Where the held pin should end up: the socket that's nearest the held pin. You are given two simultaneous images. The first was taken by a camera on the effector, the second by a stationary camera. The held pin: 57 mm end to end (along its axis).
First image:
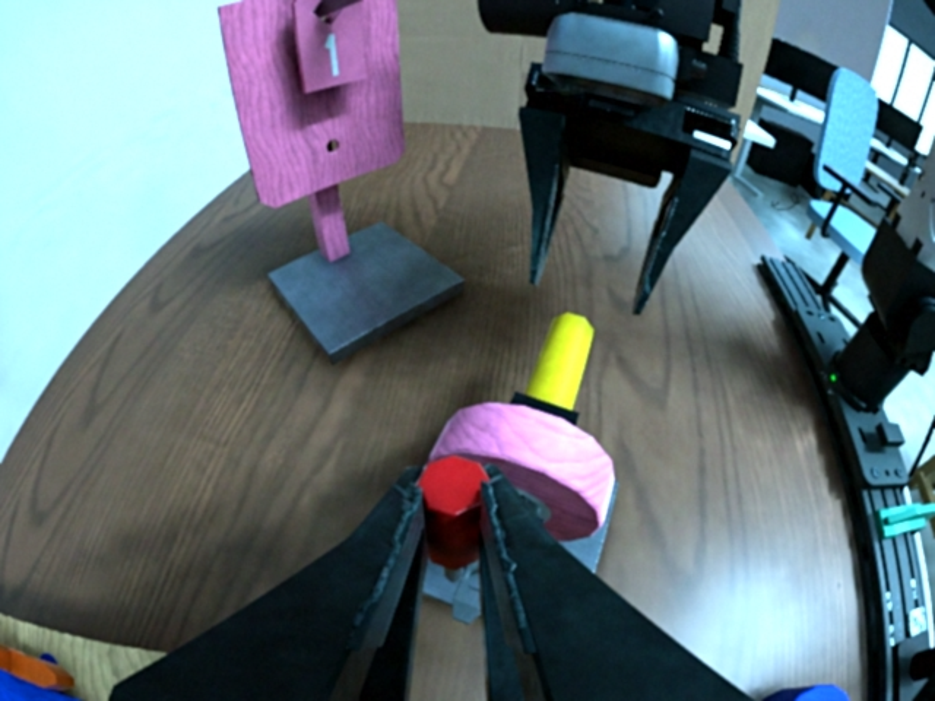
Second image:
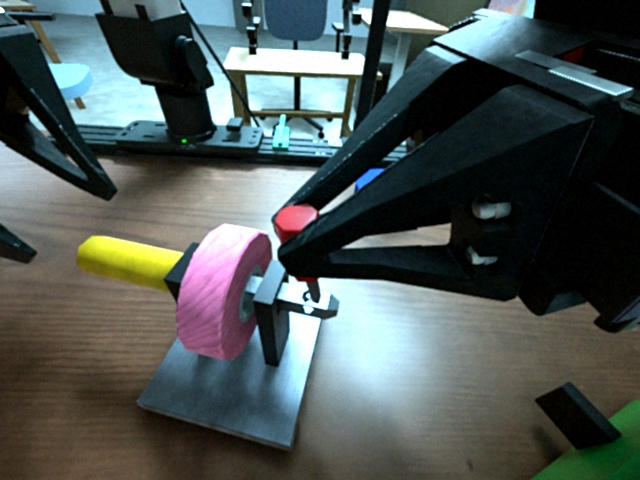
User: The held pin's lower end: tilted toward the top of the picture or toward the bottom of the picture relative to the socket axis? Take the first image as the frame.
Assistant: down
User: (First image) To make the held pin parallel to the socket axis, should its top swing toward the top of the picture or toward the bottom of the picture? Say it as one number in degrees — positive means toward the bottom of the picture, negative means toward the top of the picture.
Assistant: 11
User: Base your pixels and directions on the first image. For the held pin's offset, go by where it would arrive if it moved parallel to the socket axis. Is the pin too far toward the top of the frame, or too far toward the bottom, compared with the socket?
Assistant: Too far toward the bottom
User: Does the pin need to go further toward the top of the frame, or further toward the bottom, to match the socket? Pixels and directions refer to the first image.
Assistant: Further toward the top
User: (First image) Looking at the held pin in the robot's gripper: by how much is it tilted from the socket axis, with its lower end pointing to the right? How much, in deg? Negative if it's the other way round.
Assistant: -1
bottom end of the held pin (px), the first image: (453, 579)
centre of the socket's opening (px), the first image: (479, 578)
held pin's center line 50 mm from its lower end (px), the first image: (453, 500)
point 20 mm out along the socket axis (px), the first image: (482, 566)
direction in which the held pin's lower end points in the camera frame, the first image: [-0.03, 0.79, 0.61]
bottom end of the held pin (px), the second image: (317, 302)
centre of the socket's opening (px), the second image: (310, 296)
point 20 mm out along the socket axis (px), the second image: (311, 273)
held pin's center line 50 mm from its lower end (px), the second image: (299, 230)
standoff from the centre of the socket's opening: 7.8 mm
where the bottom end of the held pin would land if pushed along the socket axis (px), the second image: (316, 310)
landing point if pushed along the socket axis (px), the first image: (453, 583)
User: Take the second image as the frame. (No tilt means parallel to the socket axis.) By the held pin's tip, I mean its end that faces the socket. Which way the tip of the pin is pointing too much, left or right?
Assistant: It points too much to the right.
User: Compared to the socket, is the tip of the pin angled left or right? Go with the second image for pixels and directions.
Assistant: Right.
